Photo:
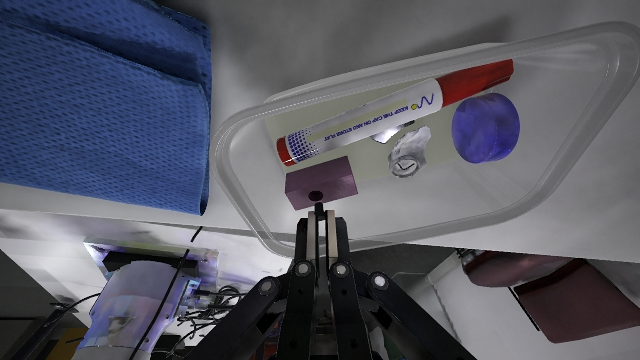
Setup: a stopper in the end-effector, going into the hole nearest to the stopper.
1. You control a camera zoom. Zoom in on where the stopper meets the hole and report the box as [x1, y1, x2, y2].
[270, 170, 370, 270]
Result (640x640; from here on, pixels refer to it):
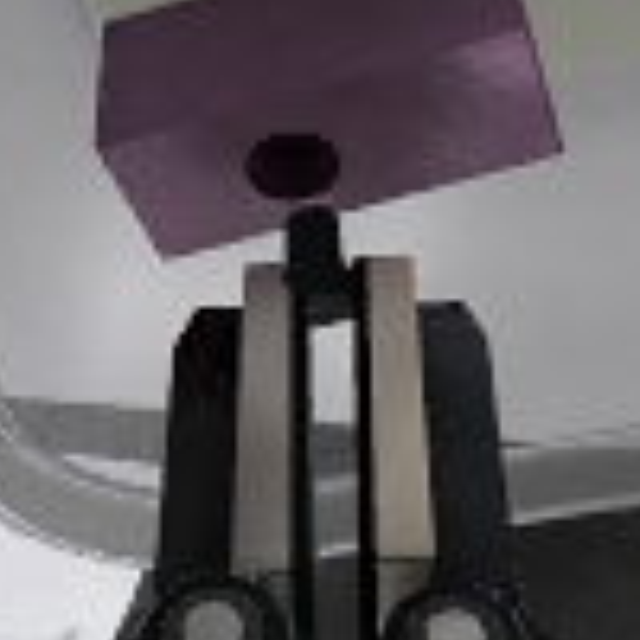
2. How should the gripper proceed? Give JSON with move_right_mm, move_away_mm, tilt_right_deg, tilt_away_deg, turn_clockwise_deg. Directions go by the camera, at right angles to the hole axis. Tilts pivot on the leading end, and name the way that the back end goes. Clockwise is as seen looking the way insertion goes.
{"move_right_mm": -1.5, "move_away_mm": 0.1, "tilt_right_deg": 1, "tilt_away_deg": -17, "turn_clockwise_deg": 0}
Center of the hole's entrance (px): [292, 167]
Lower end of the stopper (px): [311, 214]
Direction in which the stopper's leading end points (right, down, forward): [-0.07, -0.84, 0.54]
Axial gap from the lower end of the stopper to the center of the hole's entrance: 7.4 mm
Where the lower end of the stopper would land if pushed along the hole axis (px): [306, 165]
